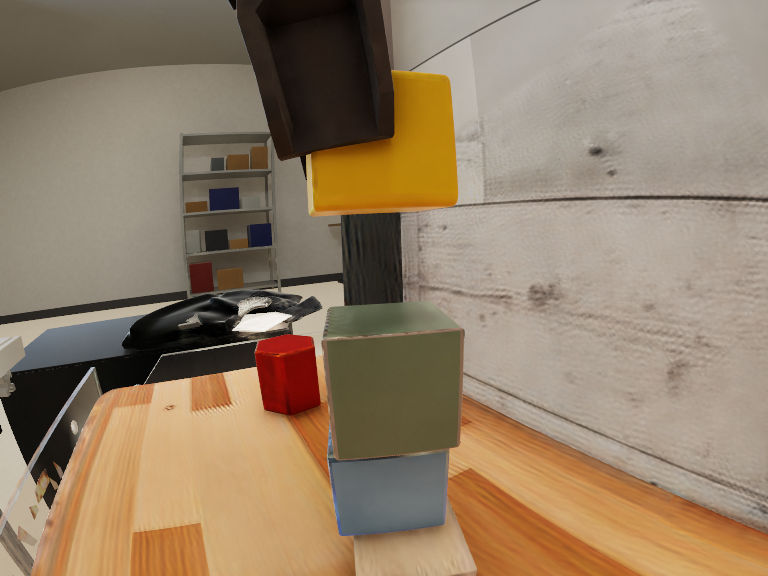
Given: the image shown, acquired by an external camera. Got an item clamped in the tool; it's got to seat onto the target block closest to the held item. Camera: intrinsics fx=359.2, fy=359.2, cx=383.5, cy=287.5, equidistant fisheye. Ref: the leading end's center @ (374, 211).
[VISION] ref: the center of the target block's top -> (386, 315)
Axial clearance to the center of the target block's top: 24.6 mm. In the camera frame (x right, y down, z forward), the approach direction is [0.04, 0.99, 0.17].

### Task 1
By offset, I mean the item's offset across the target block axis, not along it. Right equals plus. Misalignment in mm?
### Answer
-2 mm

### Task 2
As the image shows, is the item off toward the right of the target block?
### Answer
No

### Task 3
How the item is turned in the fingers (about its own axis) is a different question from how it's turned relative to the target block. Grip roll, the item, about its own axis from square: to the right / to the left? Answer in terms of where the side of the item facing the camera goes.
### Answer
Right

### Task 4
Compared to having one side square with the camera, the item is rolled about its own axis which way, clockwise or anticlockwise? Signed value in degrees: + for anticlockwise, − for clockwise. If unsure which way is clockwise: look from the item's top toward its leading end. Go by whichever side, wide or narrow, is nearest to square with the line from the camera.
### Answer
12

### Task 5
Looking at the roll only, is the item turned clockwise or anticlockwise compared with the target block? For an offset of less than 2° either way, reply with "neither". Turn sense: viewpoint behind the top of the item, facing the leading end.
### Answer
Anticlockwise
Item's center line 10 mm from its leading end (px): (372, 168)
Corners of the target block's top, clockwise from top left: (327, 306), (432, 299), (466, 328), (319, 338)
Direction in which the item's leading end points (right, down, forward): [0.05, 0.98, 0.17]
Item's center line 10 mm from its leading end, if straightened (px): (373, 168)
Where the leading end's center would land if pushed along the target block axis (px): (379, 316)
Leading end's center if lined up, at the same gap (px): (382, 211)
